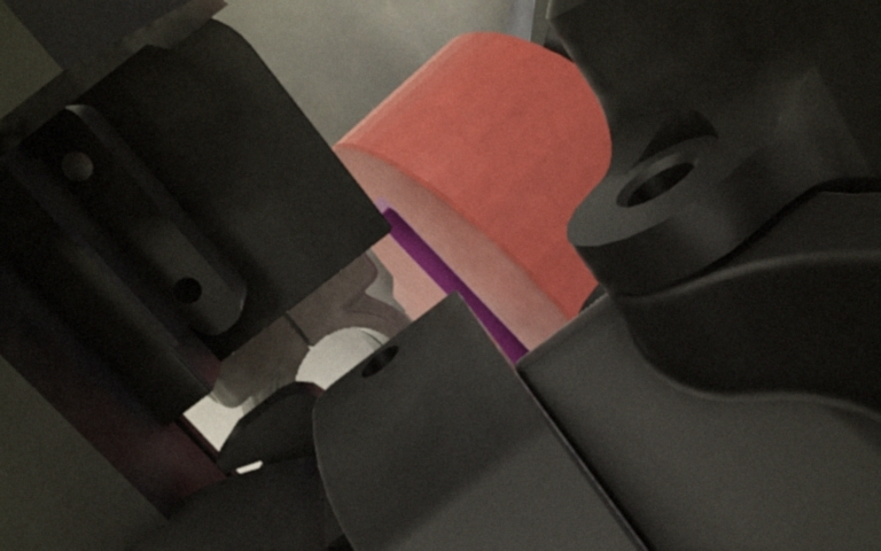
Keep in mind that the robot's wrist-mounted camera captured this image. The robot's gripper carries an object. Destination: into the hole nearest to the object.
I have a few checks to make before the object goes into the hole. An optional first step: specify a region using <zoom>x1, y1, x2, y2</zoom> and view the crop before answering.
<zoom>270, 90, 690, 510</zoom>
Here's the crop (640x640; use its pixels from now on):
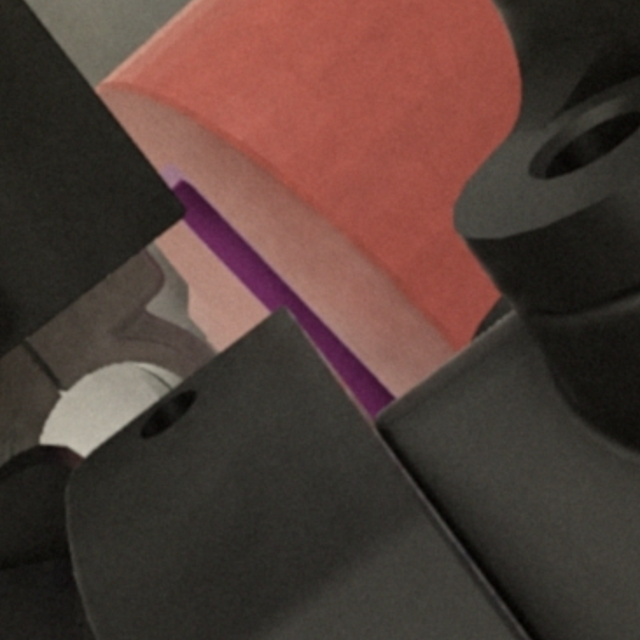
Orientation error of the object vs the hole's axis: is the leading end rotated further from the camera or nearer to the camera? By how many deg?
further, 10°
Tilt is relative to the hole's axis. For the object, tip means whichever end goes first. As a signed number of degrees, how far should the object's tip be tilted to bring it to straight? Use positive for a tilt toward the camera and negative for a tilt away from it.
+10°
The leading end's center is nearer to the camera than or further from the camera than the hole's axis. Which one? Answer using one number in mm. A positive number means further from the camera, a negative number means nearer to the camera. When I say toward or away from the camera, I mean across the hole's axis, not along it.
-4.7
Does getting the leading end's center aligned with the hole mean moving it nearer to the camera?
no
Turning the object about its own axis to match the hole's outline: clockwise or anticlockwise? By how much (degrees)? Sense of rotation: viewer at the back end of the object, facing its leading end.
anticlockwise, 14°
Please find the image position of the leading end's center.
(216, 354)
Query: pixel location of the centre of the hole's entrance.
(304, 325)
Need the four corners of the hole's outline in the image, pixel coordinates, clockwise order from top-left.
(182, 174), (458, 463), (410, 458), (162, 199)
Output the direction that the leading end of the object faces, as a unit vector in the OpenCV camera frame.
[0.66, -0.64, 0.39]
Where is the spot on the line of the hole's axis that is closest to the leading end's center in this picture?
(243, 388)
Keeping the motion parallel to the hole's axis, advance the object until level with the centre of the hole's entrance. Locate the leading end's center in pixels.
(280, 290)
